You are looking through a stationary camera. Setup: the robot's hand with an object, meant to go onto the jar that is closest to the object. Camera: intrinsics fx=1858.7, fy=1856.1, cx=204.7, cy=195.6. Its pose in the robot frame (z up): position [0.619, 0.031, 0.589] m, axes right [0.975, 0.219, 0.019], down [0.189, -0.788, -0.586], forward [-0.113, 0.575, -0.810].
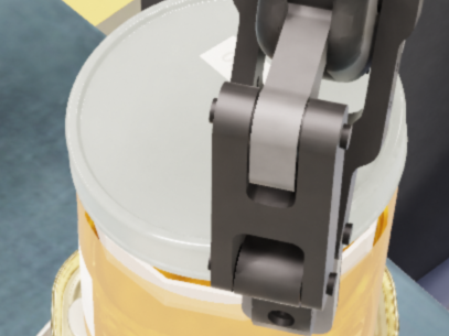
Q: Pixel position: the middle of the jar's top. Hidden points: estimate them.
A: (236, 170)

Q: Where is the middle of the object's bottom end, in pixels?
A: (237, 141)

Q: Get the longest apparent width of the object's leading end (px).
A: 337 px

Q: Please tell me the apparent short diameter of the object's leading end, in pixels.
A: 264 px

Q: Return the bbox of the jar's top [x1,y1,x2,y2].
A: [88, 57, 385, 295]

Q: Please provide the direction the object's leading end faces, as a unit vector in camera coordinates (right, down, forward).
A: [0.07, 0.59, 0.80]

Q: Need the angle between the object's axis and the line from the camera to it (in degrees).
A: 38.2 degrees

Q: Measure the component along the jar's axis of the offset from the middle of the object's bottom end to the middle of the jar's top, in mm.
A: 11.8 mm

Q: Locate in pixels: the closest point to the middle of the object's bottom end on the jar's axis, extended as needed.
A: (238, 142)

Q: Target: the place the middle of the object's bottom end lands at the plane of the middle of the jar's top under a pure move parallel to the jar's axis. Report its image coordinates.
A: (235, 169)

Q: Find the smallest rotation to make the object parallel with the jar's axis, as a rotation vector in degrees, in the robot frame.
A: [-1, 5, 0]

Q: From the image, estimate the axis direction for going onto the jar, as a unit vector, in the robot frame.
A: [0.00, 0.00, -1.00]

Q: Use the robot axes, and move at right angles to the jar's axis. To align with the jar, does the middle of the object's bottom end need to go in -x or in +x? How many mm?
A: +x, 0.2 mm

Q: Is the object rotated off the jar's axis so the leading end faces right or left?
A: Right

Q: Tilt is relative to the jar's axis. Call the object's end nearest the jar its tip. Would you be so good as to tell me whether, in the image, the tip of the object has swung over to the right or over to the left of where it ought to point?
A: It has swung 5.4° over to the right.

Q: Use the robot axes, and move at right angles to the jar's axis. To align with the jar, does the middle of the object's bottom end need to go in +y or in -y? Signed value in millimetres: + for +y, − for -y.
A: -0.3

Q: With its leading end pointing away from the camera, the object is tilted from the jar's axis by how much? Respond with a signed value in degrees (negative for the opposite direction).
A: -0.2

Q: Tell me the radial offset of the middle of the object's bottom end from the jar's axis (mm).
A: 0.4 mm
